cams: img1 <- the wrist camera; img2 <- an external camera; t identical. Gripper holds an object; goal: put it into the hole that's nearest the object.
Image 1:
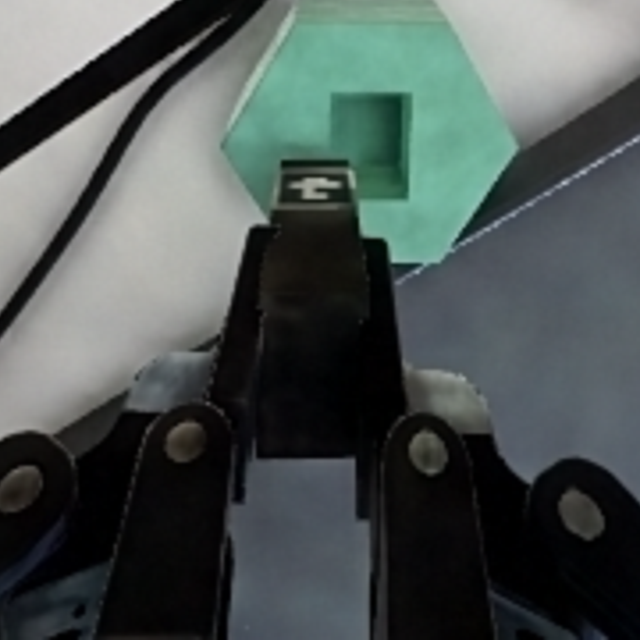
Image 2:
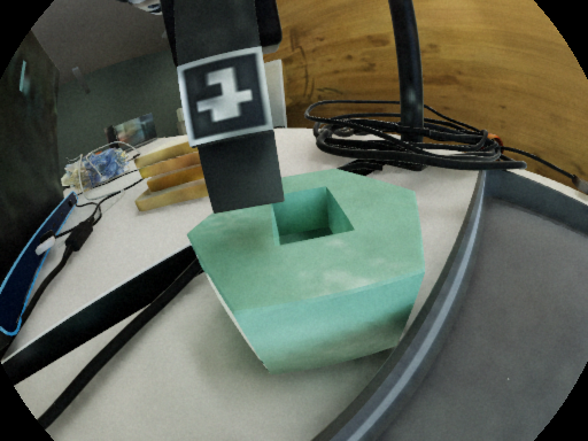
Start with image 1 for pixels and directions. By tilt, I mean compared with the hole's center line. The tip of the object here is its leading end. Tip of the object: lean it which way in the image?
Right
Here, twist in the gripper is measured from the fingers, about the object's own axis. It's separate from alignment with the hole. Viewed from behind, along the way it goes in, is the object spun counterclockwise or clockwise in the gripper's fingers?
counterclockwise
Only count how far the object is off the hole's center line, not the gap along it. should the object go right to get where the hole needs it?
yes
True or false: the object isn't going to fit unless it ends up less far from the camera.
True
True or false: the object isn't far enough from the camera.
False
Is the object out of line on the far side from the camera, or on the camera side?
On the far side from the camera, 6.6 mm.
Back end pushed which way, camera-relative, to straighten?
Away from the camera.
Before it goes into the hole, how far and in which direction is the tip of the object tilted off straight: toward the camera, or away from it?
6° away from the camera
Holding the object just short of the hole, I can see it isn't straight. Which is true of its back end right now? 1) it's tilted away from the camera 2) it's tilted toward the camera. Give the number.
2
